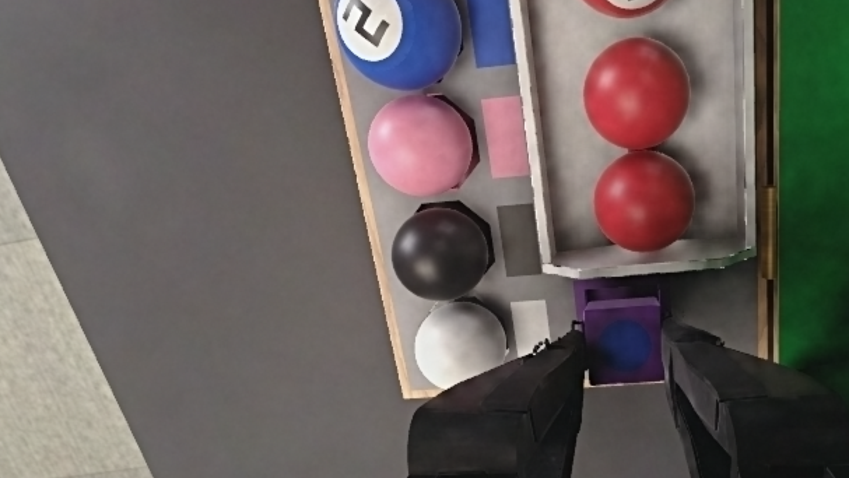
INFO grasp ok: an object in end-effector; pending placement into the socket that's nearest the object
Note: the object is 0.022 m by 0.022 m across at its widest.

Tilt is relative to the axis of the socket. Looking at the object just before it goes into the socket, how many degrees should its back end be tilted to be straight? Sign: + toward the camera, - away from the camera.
-13°
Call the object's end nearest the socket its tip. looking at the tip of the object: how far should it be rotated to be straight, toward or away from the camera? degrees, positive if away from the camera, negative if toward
-13°
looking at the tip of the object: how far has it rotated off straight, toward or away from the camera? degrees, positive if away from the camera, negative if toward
+13°
